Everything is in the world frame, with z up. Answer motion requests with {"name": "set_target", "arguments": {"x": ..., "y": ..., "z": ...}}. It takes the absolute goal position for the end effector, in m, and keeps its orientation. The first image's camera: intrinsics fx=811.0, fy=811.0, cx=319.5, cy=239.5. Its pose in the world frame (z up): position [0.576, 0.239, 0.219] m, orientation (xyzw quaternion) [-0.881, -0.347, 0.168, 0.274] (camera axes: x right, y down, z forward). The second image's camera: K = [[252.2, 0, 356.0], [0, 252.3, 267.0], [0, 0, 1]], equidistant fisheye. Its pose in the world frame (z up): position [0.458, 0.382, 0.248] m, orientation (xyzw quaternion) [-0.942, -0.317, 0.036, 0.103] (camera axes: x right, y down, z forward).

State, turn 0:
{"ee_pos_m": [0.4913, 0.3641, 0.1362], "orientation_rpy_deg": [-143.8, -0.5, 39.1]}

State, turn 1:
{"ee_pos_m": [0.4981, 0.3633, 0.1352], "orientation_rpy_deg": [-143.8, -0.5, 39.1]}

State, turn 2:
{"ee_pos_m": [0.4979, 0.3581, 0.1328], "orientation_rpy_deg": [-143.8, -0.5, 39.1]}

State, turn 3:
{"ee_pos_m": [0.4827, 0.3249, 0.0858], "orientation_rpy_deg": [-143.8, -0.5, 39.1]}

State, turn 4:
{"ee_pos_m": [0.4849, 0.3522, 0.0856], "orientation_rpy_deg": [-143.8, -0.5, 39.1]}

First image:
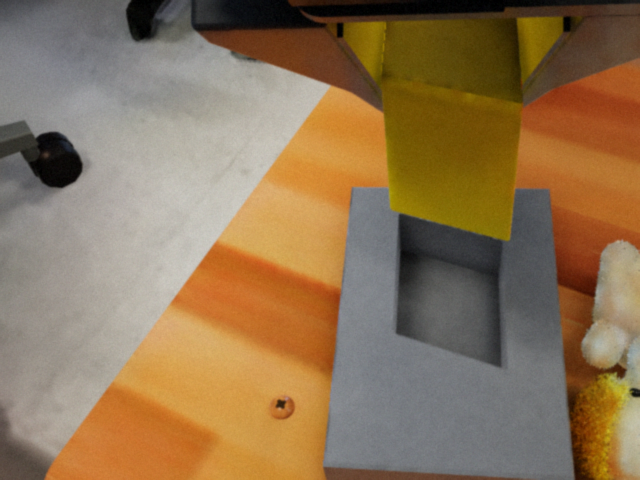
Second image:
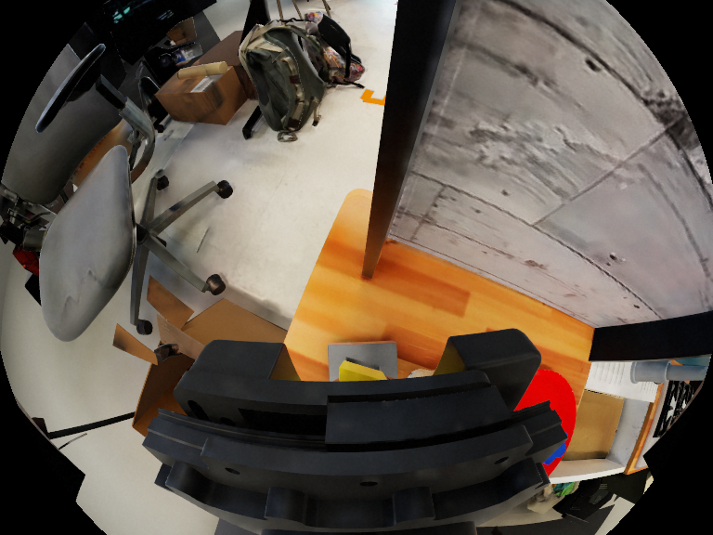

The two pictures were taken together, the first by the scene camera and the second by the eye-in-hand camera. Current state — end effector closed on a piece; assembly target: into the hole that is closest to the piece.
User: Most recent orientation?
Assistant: [-143.8, -0.5, 39.1]
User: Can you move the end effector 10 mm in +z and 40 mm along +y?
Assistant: {"name": "set_target", "arguments": {"x": 0.4849, "y": 0.3922, "z": 0.0956}}
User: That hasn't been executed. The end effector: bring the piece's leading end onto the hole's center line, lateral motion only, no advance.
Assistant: {"name": "set_target", "arguments": {"x": 0.4890, "y": 0.3487, "z": 0.0856}}
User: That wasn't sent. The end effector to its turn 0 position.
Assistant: {"name": "set_target", "arguments": {"x": 0.4913, "y": 0.3641, "z": 0.1362}}
